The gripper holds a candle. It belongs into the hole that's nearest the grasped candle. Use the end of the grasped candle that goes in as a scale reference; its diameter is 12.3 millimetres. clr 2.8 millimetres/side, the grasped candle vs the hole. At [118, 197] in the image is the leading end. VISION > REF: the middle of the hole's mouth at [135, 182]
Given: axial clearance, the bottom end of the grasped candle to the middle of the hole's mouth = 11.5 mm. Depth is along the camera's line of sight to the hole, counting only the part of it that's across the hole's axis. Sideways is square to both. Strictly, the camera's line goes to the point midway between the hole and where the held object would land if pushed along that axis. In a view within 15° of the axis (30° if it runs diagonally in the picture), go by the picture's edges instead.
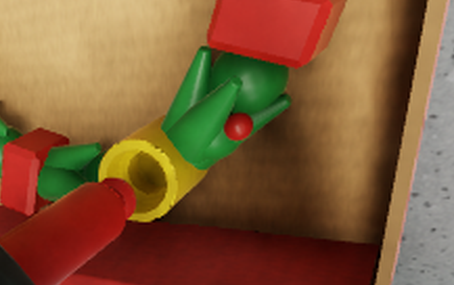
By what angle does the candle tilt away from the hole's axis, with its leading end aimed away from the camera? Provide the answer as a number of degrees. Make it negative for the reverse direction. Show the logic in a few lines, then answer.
Leading end at [118, 197]
30 mm back along its center line: [52, 244]
If it were straight, that would be at [57, 243]
The difference has a component of 5.2 px away from the camera
At about 3.2 px/mm, that's 5.2 / 3.2 = 1.6 mm
Its tail end leans asin(1.6 / 30) = 3° that way, so its leading end points towards the camera
So: -3
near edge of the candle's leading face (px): [133, 185]
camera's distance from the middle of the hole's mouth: 15.6 cm
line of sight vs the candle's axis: 38 degrees
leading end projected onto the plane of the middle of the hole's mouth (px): [137, 182]
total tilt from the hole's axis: 3 degrees
